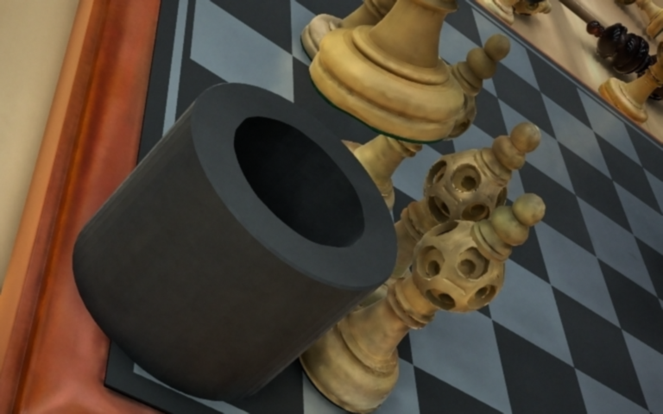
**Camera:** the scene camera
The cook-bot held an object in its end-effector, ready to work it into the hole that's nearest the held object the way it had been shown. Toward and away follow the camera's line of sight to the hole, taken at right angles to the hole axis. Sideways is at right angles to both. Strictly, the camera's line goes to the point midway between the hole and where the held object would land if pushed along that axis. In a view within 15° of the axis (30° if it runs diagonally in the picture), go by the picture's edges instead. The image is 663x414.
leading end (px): (379, 102)
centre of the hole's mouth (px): (301, 180)
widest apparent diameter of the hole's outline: 166 px
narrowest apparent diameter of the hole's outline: 80 px
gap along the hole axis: 25 mm
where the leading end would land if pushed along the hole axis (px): (302, 178)

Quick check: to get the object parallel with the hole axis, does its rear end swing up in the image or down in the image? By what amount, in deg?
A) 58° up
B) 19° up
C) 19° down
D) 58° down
C

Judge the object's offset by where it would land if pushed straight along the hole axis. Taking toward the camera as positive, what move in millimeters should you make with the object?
1 mm

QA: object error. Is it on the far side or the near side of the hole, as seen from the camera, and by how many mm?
Far side, 1 mm

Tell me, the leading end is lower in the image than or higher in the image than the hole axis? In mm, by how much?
0 mm
